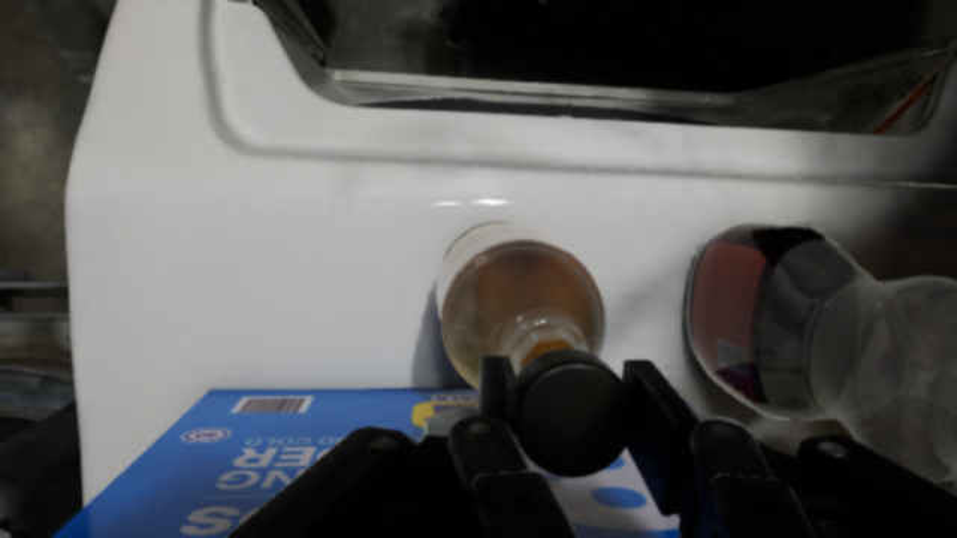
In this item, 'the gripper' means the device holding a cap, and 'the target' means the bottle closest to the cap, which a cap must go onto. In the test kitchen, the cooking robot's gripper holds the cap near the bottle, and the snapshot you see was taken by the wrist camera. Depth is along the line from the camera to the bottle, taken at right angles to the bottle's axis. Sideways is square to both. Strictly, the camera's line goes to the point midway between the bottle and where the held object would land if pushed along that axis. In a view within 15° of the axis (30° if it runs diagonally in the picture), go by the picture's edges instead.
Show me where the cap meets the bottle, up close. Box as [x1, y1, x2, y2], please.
[430, 280, 630, 480]
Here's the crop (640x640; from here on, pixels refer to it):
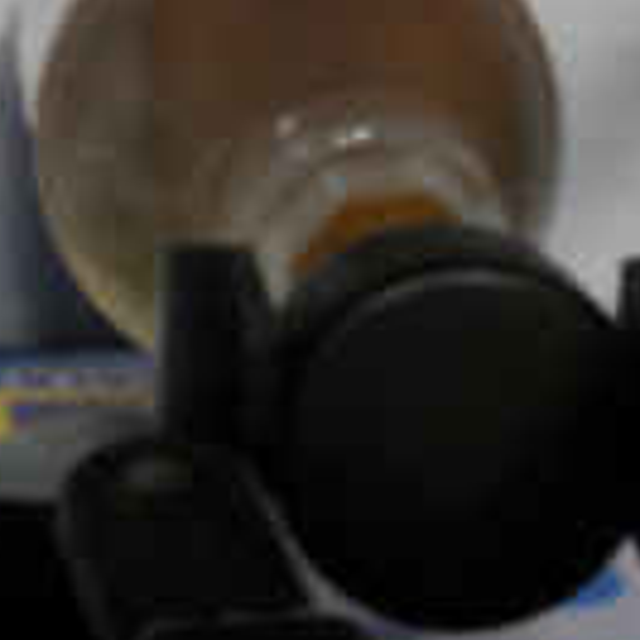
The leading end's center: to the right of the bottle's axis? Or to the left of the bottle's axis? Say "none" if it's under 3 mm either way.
none
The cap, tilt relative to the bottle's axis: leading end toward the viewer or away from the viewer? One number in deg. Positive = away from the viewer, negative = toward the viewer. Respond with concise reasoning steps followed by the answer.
If it were straight, the cap would be seen about 23° from end-on
It's seen about 19° from end-on
Its tail end leans 23 - 19 = 4° toward the viewer, so its leading end points away from the viewer
Answer: +4
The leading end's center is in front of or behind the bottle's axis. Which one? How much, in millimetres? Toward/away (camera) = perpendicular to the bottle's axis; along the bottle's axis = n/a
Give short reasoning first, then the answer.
Leading end at (434,401), bottle at (397,298)
Gap along the axis ≈ 32.1 mm
Pushed straight on, it lands at (367,282)
Its miss has a component of 29.2 px toward the viewer
Scale that way ≈ 9.89 px/mm
Offset = 29.2 / 9.89 = 3.0 mm
Answer: 3.0 mm in front
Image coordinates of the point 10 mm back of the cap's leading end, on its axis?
(457,438)
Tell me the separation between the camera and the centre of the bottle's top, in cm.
20.0 cm
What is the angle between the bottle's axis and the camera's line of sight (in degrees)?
21
